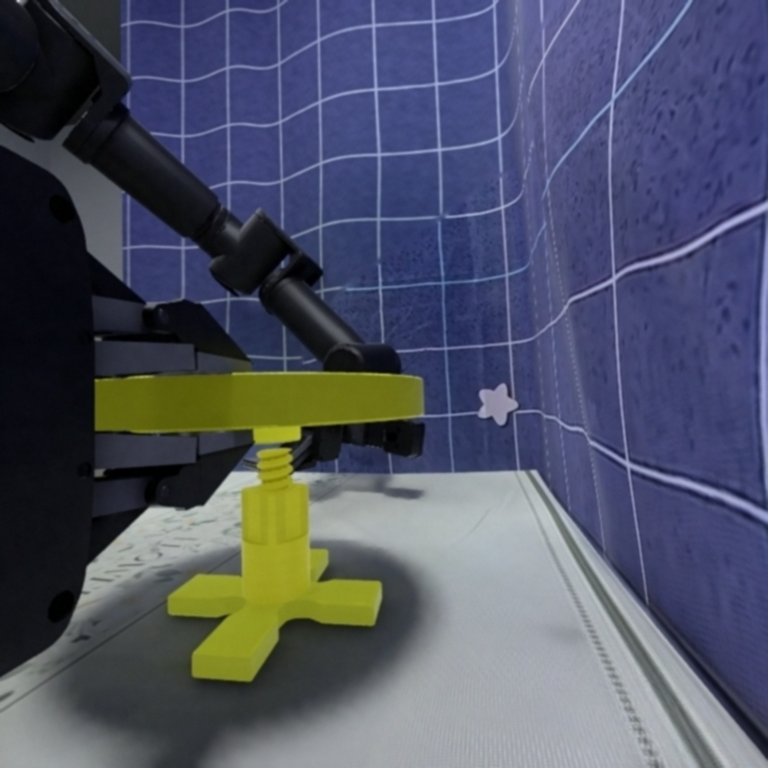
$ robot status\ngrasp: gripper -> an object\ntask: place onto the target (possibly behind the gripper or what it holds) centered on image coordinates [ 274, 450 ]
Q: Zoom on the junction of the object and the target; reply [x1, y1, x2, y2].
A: [210, 380, 320, 490]
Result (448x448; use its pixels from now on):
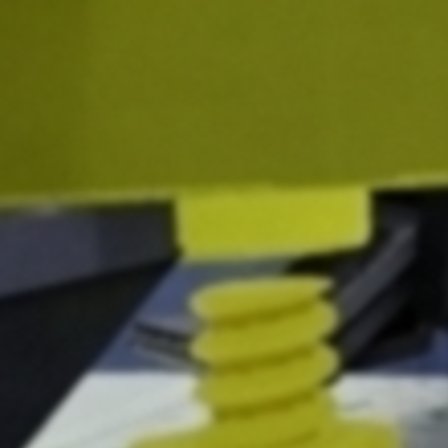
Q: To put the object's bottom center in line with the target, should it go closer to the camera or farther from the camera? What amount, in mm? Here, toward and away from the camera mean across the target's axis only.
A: Unclear from this view: probably between 6.0 mm farther and 27.0 mm farther. A closer look or another angle would help.
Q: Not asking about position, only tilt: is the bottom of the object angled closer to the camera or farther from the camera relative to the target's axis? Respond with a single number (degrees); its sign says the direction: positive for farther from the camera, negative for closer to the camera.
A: -1
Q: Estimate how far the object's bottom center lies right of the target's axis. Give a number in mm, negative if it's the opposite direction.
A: -4.9
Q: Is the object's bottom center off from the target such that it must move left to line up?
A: No
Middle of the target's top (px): [263, 286]
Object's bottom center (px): [228, 247]
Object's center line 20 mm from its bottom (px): [225, 114]
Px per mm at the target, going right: 6.7
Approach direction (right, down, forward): [0.03, 1.00, -0.03]
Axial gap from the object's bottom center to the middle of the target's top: 7.2 mm
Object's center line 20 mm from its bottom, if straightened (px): [226, 114]
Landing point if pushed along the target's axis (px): [229, 296]
